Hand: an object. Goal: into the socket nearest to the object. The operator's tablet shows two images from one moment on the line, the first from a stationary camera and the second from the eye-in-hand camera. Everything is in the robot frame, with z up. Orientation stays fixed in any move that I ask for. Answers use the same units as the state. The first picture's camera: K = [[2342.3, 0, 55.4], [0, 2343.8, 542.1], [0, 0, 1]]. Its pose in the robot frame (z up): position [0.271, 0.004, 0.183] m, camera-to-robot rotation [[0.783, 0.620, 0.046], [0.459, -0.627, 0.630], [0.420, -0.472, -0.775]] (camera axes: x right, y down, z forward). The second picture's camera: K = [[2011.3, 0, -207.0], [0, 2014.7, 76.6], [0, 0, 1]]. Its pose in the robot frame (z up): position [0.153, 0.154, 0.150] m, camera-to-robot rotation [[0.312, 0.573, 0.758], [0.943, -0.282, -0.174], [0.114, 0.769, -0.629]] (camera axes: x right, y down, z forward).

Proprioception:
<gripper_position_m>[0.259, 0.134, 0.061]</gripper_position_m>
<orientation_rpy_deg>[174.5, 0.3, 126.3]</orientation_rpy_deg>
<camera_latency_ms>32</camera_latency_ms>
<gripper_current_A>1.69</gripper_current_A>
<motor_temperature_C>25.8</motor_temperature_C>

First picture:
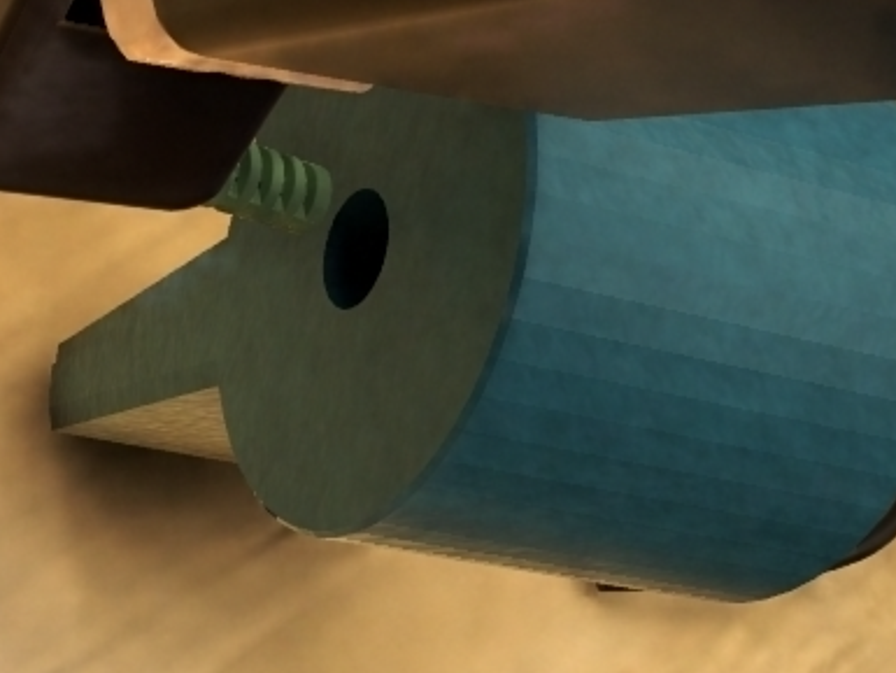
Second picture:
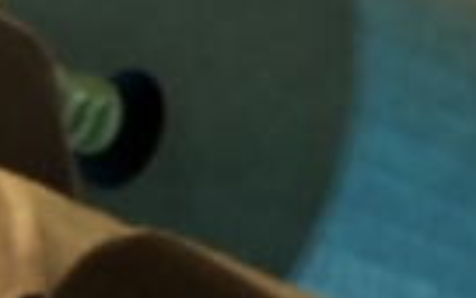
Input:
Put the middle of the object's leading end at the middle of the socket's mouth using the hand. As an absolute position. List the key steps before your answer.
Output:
Now at [0.259, 0.134, 0.061]
Move by [0.005, 0.001, -0.002]
x: 0.259 + 0.005 = 0.264
y: 0.134 + 0.001 = 0.135
z: 0.061 - 0.002 = 0.059
Answer: [0.264, 0.135, 0.059]
